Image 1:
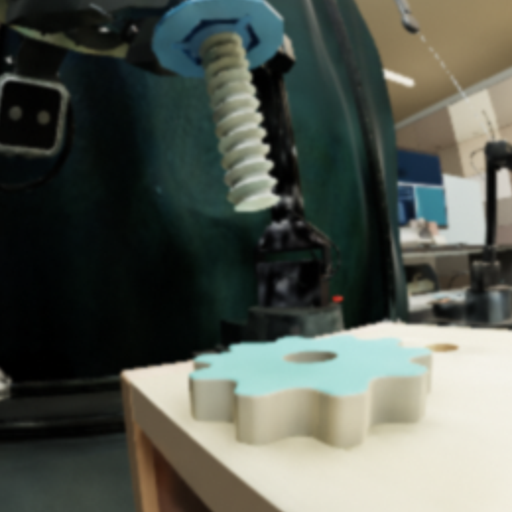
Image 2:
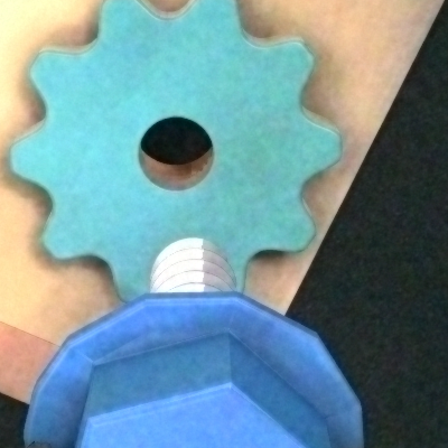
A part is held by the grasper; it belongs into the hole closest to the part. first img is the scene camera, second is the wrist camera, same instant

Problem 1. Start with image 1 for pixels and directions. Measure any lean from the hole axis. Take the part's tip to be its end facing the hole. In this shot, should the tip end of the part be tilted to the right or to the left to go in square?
It should be tilted to the left.

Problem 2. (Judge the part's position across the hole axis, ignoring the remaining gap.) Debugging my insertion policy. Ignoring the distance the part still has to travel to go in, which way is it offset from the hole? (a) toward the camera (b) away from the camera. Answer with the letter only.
b

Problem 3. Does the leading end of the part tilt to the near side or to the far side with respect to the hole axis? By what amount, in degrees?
near side, 2 degrees

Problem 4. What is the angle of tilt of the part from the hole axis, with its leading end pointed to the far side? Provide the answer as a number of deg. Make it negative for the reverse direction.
-2
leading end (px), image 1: (257, 207)
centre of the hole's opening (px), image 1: (310, 356)
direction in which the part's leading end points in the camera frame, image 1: [0.13, 0.99, -0.05]
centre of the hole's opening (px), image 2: (176, 154)
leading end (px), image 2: (190, 271)
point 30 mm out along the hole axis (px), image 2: (173, 202)
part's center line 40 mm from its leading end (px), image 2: (191, 410)
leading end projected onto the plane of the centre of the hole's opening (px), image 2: (190, 209)
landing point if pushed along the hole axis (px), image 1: (268, 356)

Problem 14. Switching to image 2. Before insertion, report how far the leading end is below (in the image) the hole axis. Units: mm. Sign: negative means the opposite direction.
+9.1

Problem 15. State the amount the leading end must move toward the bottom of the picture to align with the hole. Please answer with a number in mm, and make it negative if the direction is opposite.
-9.1

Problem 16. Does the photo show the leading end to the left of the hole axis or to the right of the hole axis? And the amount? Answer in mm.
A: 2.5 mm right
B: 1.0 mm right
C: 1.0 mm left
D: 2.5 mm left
A

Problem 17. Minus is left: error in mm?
2.5 mm
